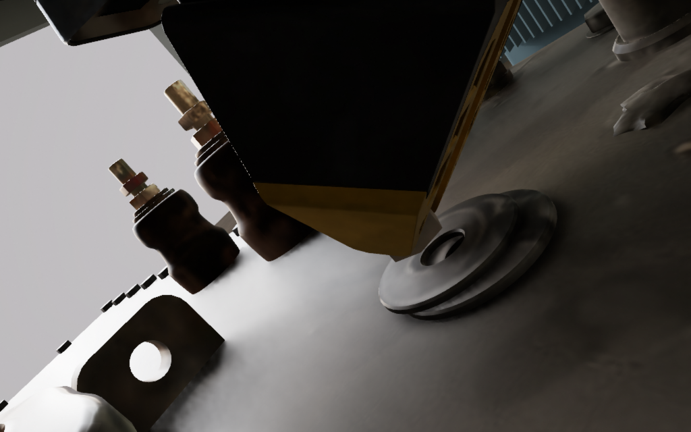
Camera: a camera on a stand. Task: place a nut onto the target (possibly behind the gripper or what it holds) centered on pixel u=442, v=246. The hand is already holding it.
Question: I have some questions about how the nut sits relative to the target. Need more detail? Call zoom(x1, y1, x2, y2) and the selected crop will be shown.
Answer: zoom(310, 120, 570, 380)
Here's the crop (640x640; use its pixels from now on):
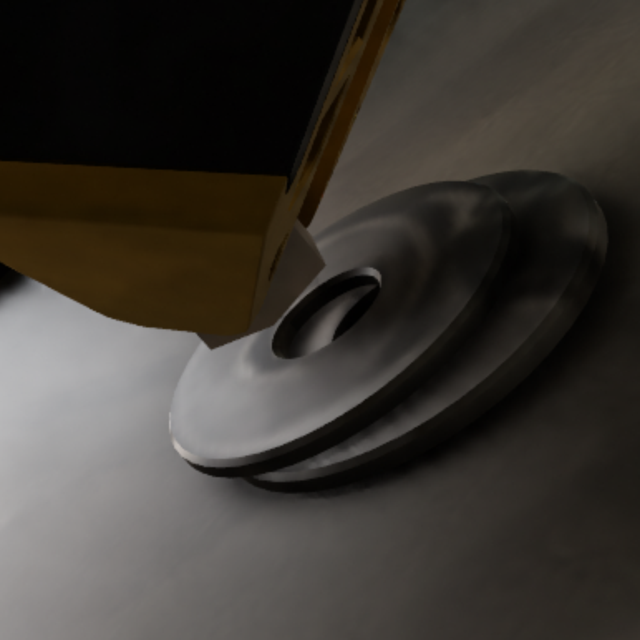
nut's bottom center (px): (262, 292)
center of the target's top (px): (325, 312)
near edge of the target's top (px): (390, 385)
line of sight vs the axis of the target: 67°
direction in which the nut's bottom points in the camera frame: [0.64, 0.72, 0.26]
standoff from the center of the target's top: 5 mm
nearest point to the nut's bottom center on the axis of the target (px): (296, 276)
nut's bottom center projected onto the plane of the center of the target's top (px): (290, 326)
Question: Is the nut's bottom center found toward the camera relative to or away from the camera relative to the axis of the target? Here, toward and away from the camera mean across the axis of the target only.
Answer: away
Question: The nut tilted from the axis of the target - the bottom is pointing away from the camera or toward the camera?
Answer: away
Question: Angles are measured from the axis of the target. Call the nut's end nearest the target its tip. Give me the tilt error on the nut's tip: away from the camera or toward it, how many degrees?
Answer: Away from the camera, 2°
